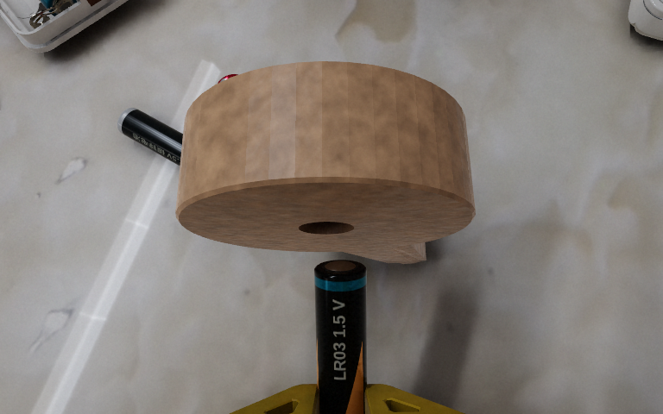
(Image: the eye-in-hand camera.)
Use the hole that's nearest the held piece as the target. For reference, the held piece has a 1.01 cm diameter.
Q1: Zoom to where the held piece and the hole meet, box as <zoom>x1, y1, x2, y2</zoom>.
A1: <zoom>190, 94, 510, 414</zoom>
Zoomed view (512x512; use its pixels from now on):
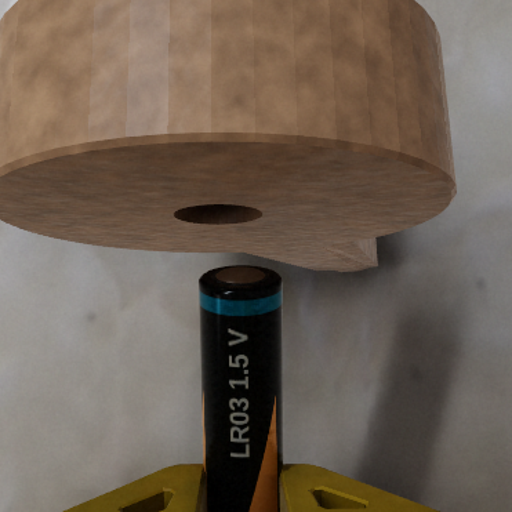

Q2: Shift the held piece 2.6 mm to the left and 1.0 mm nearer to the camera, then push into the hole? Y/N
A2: No. Tilt the held piece's rear end 25.7° nearer to the camera, pivoting on its leading end. Then make that move, and push it straight in.
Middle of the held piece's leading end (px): x=240, y=273
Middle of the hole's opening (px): x=218, y=215
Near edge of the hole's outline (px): x=217, y=204
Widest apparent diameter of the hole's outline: 89 px
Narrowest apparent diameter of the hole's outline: 20 px
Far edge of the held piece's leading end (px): x=239, y=260
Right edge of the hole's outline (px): x=262, y=214
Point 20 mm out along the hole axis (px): x=219, y=386

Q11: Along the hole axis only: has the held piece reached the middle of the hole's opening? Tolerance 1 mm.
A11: No
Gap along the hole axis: 7.0 mm
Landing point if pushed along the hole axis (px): x=239, y=216
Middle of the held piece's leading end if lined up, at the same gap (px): x=218, y=272
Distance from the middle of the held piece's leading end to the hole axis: 2.8 mm
